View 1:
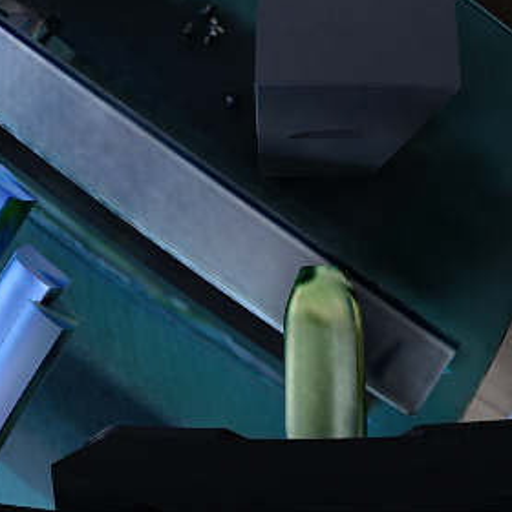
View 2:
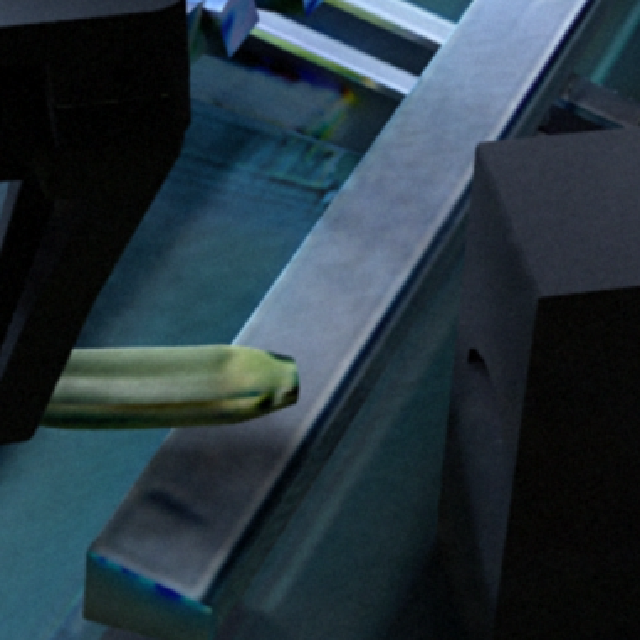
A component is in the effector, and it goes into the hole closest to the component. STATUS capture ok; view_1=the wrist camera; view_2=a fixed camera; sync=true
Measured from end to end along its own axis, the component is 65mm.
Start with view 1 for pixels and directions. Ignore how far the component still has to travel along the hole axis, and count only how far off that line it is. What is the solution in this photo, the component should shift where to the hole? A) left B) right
B
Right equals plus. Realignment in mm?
3.8 mm
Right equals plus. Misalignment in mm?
-3.8 mm
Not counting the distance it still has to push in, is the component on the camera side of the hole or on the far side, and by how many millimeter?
On the camera side, 5.2 mm.
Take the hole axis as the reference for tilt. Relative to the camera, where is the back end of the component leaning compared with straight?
Toward the camera
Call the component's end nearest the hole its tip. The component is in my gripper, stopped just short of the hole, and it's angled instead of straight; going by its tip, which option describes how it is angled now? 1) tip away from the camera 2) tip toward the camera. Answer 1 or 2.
1
